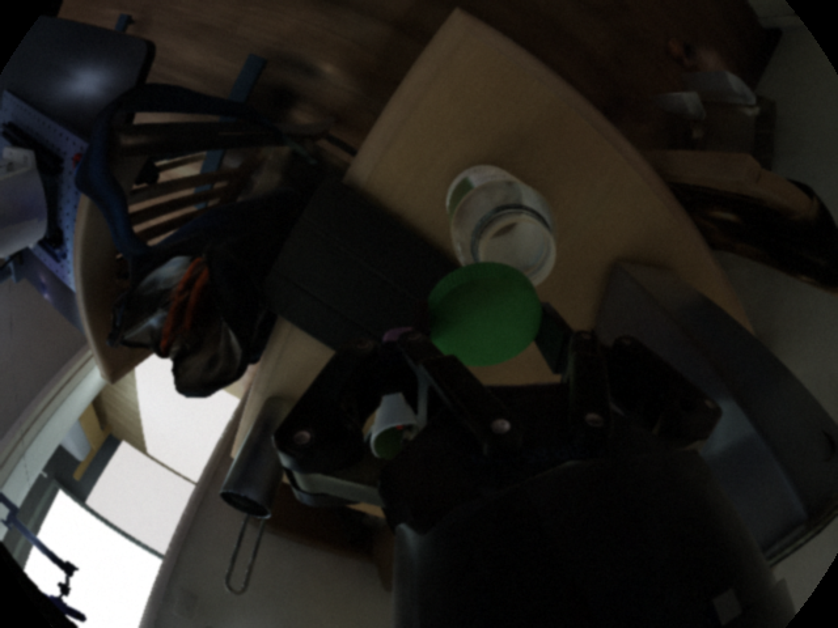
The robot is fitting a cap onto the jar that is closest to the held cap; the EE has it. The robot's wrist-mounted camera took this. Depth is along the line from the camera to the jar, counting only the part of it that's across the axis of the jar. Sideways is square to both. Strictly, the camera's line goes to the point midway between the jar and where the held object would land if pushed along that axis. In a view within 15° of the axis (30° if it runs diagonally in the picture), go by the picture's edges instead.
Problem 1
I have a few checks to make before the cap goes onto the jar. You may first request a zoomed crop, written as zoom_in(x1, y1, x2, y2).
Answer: zoom_in(340, 140, 640, 440)
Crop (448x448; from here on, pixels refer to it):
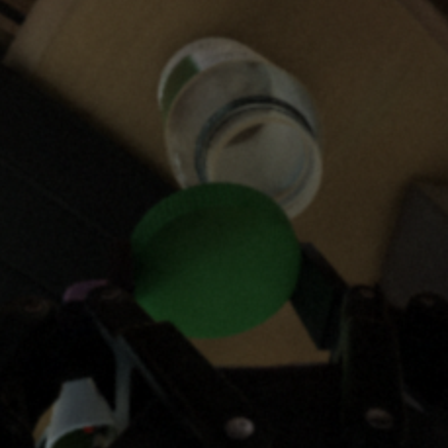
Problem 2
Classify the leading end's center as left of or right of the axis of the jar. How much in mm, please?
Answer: Left, 31 mm
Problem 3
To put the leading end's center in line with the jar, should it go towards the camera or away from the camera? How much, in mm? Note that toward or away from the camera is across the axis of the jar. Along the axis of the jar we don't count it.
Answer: Towards, 2 mm
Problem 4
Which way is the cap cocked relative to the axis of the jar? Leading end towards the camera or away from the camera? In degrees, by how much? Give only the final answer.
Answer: Towards, 6°
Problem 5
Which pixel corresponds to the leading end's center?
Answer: [212, 257]
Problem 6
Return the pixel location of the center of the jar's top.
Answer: [268, 175]
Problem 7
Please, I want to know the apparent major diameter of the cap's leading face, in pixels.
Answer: 169 px
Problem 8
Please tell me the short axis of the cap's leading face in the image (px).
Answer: 134 px
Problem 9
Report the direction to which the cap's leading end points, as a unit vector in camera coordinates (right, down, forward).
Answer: [0.01, -0.61, 0.79]
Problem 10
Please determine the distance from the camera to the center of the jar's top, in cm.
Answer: 20.6 cm
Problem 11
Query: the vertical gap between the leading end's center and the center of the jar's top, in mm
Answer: 39 mm
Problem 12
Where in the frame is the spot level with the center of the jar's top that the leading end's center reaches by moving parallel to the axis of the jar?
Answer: [201, 209]
